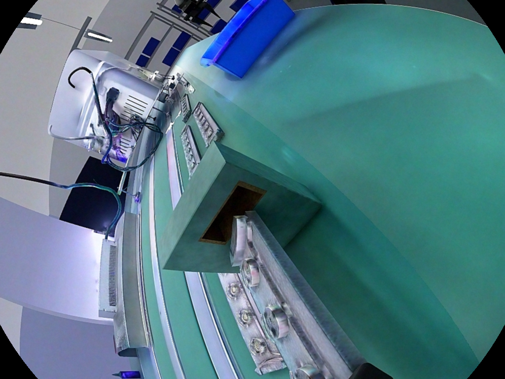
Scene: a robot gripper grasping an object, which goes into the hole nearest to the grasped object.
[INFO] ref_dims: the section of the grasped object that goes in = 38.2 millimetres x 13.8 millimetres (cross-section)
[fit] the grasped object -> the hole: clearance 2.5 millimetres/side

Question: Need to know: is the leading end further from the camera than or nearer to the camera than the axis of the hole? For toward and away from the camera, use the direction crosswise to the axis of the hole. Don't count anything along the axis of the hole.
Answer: Further

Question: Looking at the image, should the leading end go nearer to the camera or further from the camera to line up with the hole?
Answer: Nearer

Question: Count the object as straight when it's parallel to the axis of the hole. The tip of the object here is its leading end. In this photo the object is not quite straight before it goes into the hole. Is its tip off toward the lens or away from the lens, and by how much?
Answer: Away from the lens, 13°

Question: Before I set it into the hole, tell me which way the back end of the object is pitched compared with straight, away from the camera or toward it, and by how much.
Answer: Toward the camera by 13°

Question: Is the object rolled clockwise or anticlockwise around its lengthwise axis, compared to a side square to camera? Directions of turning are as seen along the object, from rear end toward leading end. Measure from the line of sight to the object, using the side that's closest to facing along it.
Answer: Clockwise

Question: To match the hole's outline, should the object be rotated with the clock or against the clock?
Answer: with

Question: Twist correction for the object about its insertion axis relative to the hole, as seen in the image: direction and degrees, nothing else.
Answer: clockwise 24°
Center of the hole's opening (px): (230, 217)
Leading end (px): (241, 236)
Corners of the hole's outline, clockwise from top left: (237, 185), (262, 194), (225, 242), (201, 238)
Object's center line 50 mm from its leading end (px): (274, 299)
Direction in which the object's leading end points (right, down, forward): [-0.35, -0.41, 0.84]
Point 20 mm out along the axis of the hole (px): (242, 243)
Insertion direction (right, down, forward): [-0.39, -0.59, 0.71]
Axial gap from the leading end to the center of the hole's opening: 5.5 mm
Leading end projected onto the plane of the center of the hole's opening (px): (238, 230)
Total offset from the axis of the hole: 15.0 mm
